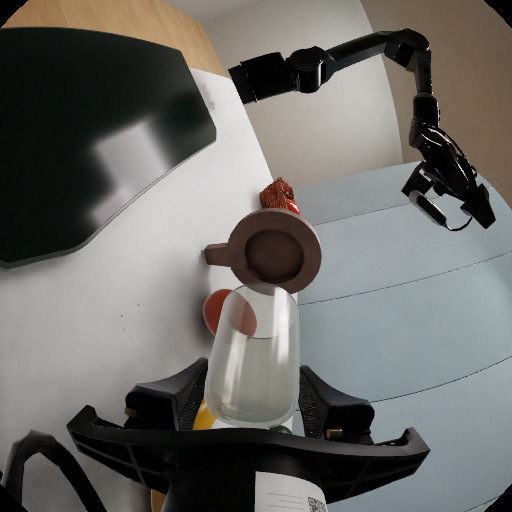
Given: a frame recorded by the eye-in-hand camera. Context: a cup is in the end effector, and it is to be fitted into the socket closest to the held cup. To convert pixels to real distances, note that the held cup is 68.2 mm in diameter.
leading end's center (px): (260, 313)
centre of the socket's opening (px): (272, 258)
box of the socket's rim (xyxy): [242, 228, 304, 283]
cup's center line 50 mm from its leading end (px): (255, 357)
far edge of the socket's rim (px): (266, 282)
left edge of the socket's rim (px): (242, 250)
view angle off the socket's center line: 29°
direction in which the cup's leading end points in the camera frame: [0.08, -0.47, 0.88]
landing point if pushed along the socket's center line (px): (271, 269)
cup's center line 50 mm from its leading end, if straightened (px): (248, 357)

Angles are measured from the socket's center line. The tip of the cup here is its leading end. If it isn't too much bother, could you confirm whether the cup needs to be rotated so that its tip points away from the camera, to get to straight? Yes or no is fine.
No

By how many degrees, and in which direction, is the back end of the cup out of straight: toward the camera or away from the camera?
2°, toward the camera

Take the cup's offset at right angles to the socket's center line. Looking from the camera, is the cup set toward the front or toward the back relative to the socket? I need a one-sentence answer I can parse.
It is set toward the back.

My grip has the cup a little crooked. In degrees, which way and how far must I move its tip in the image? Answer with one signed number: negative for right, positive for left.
-6°

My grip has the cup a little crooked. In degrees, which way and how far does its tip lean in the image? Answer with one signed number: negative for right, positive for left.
6°
